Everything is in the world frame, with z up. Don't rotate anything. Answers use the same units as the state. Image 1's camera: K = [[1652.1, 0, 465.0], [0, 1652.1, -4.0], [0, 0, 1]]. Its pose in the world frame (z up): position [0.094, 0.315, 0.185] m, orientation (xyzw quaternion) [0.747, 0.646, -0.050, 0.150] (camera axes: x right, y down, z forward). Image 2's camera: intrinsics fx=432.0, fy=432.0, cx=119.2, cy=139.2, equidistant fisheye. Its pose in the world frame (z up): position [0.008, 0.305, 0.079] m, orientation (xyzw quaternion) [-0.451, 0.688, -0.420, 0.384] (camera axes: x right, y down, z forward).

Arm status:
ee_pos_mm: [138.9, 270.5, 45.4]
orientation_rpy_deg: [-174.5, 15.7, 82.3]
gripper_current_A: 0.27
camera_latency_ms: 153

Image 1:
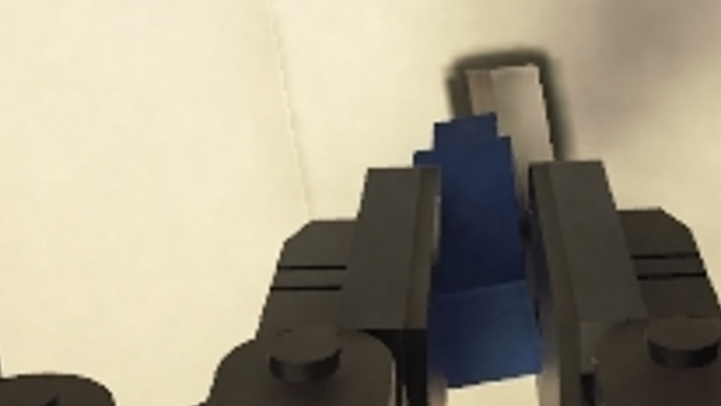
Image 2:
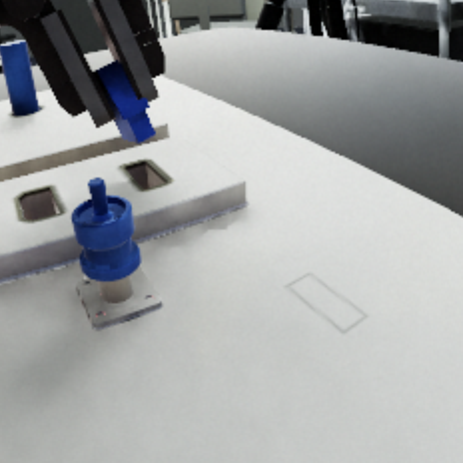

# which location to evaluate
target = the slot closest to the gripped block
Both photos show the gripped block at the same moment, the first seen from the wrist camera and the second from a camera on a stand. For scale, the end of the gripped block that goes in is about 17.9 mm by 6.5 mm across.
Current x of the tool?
138.9

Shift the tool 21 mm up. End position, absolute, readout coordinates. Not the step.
[138.9, 270.5, 66.4]

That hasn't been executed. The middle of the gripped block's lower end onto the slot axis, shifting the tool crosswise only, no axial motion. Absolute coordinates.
[138.6, 270.6, 45.4]
